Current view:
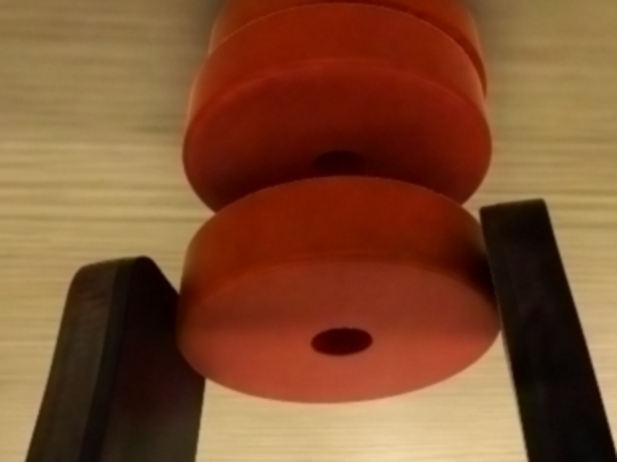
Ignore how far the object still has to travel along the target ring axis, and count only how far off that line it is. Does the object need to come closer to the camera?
Yes.

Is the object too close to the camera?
No.
